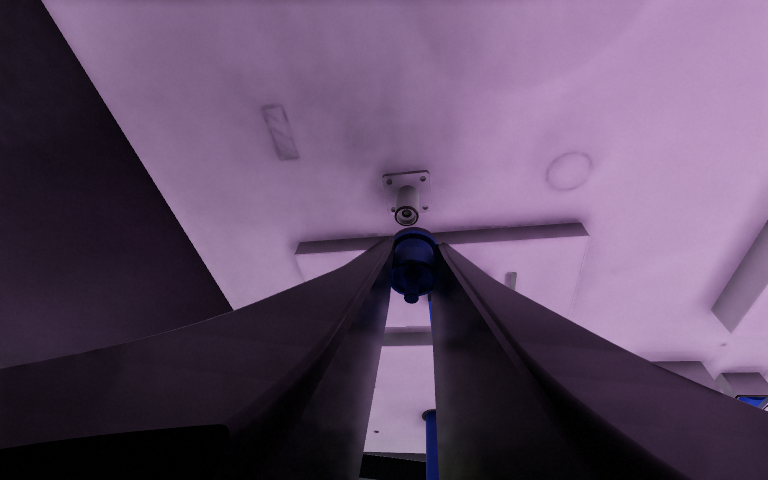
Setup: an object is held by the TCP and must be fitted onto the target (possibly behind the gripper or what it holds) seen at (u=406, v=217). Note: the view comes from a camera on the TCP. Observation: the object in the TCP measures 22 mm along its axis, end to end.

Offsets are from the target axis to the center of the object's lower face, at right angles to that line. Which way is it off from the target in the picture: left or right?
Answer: Right

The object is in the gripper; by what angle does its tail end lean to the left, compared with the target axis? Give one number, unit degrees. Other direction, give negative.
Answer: 1

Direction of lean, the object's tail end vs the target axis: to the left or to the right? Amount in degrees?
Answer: left, 1 degree

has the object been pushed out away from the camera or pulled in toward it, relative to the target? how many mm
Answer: pulled in toward the camera, 1.7 mm

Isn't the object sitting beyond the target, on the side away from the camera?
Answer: No

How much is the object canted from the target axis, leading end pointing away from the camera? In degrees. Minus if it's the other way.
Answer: 2
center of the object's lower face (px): (414, 245)
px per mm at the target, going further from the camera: 2.4
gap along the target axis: 17.7 mm
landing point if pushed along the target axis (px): (414, 213)
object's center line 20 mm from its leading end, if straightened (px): (413, 294)
